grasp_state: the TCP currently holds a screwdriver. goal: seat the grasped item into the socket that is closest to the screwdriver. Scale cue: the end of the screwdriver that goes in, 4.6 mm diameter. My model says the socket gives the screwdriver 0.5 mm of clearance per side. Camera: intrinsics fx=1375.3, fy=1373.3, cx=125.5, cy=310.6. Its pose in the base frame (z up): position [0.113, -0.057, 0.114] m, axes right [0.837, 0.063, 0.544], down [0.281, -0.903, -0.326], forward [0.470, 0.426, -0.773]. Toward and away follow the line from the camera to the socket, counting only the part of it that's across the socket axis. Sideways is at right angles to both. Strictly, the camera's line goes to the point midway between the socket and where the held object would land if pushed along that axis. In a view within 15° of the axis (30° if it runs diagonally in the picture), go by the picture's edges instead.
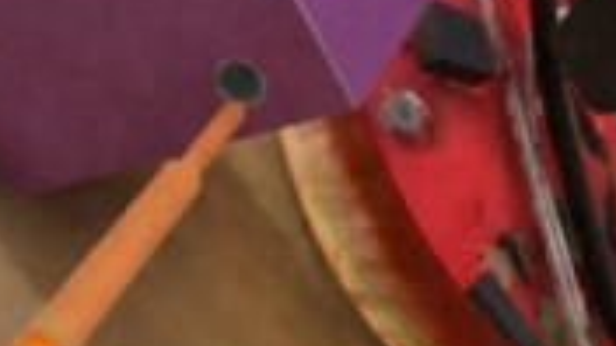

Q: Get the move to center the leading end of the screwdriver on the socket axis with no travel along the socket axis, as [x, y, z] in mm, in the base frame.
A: [-1.3, 0.8, -0.1]

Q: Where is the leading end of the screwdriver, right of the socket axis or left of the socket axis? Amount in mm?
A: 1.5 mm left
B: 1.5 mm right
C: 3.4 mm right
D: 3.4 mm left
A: B

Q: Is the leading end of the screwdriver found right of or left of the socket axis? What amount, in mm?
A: right, 1.5 mm

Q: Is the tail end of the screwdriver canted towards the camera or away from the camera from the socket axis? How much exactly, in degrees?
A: towards, 3°

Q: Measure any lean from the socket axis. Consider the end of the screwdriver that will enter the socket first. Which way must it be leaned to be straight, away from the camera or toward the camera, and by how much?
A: Toward the camera, 3°

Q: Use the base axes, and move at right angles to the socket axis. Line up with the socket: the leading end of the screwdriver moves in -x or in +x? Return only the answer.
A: -x

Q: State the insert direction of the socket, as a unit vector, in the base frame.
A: [0.50, 0.87, 0.00]
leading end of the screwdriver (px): (241, 103)
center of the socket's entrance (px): (240, 82)
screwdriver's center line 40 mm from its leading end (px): (61, 328)
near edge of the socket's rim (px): (252, 66)
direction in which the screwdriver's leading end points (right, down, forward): [0.46, -0.61, 0.64]
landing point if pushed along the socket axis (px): (250, 92)
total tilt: 3°
